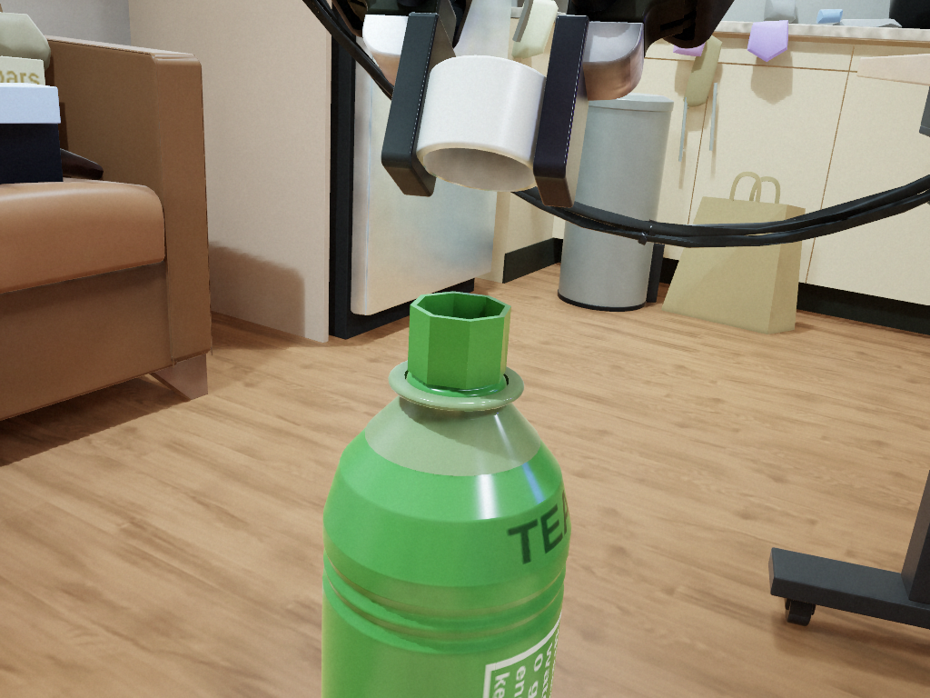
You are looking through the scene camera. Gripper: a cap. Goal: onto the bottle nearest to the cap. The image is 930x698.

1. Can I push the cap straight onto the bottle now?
No. Tilt the cap's top 6° left and 27° towards the camera, pivoting on its lower end. Shift the cap 2.1 mm left. Then guide it straight on.
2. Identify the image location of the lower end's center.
[479, 170]
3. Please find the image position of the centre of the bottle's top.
[461, 305]
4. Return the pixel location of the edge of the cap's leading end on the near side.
[484, 147]
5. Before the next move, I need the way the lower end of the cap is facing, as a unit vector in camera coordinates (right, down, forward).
[-0.16, 0.98, -0.12]
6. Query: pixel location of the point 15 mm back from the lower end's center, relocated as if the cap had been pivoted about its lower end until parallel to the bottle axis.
[483, 102]
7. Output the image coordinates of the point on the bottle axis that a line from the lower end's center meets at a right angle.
[470, 169]
